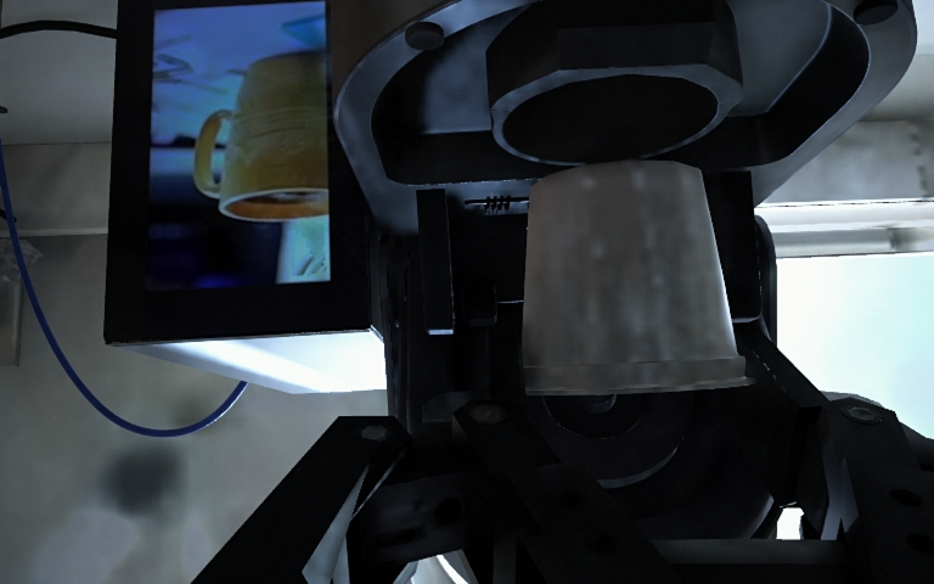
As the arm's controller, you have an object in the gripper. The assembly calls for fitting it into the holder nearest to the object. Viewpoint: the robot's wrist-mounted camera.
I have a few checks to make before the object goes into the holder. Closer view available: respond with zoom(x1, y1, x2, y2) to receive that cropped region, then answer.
zoom(360, 0, 930, 570)
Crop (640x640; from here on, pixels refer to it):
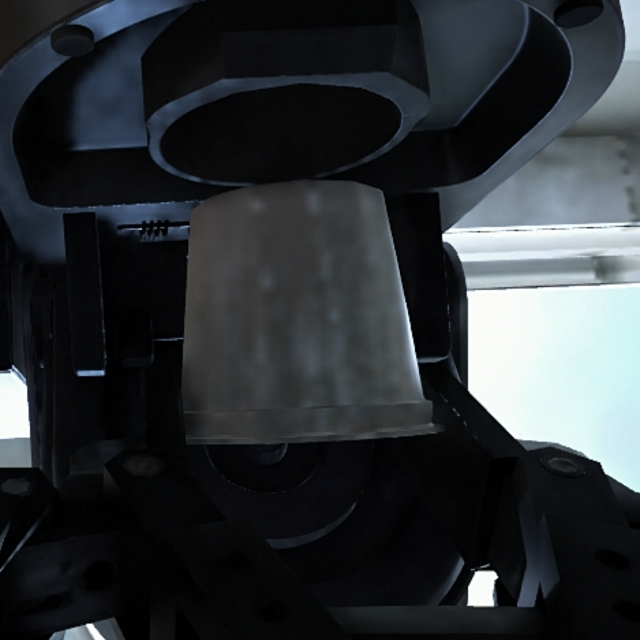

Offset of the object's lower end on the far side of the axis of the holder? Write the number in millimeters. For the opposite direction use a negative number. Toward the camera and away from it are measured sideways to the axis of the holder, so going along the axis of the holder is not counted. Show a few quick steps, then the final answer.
Leading end at [285, 203], holder at [277, 137]
Gap along the axis ≈ 13.3 mm
Pushed straight in, it lands at [279, 139]
Its miss has a component of 1.9 px to the far side
Scale that way ≈ 2.06 px/mm
Offset = 1.9 / 2.06 = 0.9 mm
Answer: 0.9

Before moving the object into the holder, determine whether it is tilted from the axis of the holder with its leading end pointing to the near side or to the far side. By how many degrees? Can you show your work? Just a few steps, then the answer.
Leading end at [285, 203]
30 mm back along its center line: [296, 358]
If it were straight, that would be at [301, 356]
The difference has a component of 2.6 px to the far side
At about 0.8 px/mm, that's 2.6 / 0.8 = 3.2 mm
Its back end leans asin(3.2 / 30) = 6° that way, so its leading end points to the near side
Answer: 6° to the near side

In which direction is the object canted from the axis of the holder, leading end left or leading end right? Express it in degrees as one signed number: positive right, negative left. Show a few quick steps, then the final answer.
Leading end at [285, 203]
30 mm back along its center line: [296, 358]
If it were straight, that would be at [301, 356]
The difference has a component of 5.7 px left
At about 5.43 px/mm, that's 5.7 / 5.43 = 1.0 mm
Its back end leans asin(1.0 / 30) = 2° that way, so its leading end points right
Answer: 2

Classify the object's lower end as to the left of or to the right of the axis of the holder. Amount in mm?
0.2 mm right
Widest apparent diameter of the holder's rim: 242 px
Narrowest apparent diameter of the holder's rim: 95 px
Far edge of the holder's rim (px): [282, 179]
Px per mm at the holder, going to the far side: 2.1
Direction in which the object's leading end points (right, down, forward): [-0.05, -0.99, 0.09]
